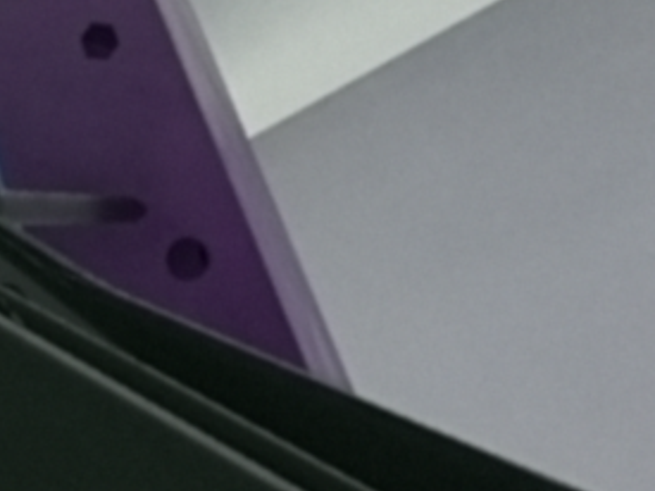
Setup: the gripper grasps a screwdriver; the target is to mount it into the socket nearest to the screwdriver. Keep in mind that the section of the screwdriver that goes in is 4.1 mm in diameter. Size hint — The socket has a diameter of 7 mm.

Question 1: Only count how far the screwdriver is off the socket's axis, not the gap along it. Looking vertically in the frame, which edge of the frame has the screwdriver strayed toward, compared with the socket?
The top edge
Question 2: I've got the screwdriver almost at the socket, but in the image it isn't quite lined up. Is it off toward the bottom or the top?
top
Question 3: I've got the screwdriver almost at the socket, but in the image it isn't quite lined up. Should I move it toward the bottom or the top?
bottom
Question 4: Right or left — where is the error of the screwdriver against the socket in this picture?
Left
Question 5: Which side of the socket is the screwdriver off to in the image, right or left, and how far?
Left, 7 mm
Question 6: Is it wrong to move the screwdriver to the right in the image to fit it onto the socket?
No
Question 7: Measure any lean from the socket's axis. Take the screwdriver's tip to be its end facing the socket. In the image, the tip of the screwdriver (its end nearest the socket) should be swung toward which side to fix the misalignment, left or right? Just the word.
left
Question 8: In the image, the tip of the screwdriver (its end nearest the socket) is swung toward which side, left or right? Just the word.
right
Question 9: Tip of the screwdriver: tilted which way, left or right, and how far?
5° to the right
